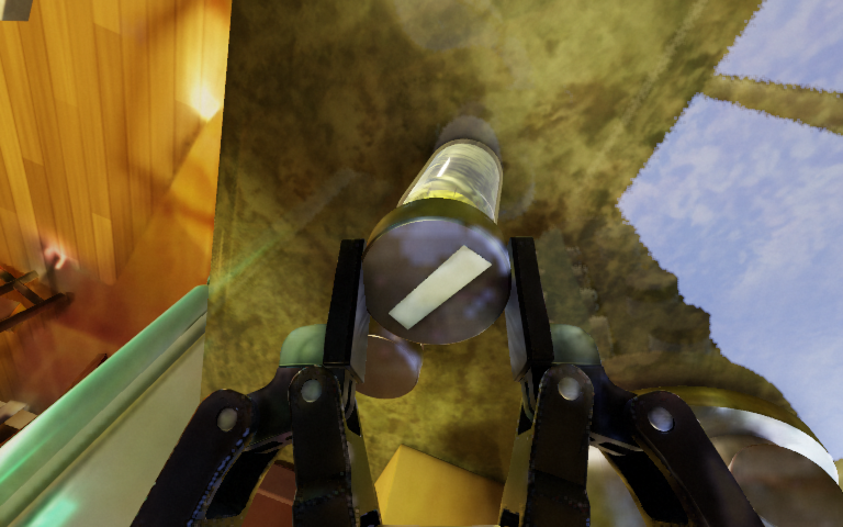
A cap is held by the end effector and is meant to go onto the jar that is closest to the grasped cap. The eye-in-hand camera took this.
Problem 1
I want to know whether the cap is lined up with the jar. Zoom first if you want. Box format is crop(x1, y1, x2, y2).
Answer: crop(290, 90, 570, 370)
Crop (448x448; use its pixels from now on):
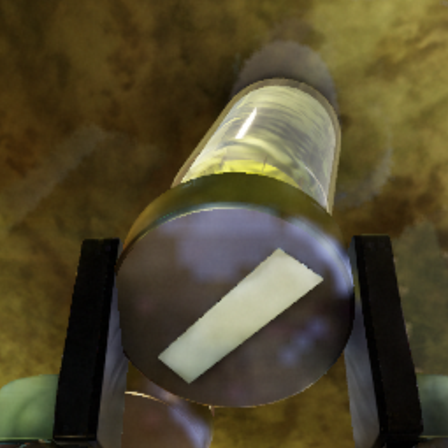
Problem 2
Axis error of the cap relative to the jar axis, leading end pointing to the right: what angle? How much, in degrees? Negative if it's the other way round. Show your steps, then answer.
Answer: Leading end at (234, 279)
10 mm back along its center line: (233, 307)
If it were straight, that would be at (227, 307)
The difference has a component of 5.6 px to the right
At about 5.43 px/mm, that's 5.6 / 5.43 = 1.0 mm
Its rear end leans asin(1.0 / 10) = 6° that way, so its leading end points to the left
Answer: -6
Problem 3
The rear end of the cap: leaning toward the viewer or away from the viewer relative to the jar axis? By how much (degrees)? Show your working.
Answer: Leading end at (234, 279)
10 mm back along its center line: (233, 307)
If it were straight, that would be at (227, 307)
The difference has a component of 1.1 px toward the viewer
At about 4.49 px/mm, that's 1.1 / 4.49 = 0.2 mm
Its rear end leans asin(0.2 / 10) = 1° that way, so its leading end points away from the viewer
Answer: 1° toward
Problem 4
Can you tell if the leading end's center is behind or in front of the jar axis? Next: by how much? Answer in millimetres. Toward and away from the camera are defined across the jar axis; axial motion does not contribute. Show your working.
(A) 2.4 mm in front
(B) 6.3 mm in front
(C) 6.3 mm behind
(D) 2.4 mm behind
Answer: Leading end at (234, 279), jar at (239, 241)
Gap along the axis ≈ 27.8 mm
Pushed straight on, it lands at (251, 220)
Its miss has a component of 23.6 px toward the viewer
Scale that way ≈ 3.74 px/mm
Offset = 23.6 / 3.74 = 6.3 mm
Answer: B
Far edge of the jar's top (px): (220, 306)
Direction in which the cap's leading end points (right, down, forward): [0.07, -0.51, 0.86]
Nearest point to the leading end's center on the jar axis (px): (221, 303)
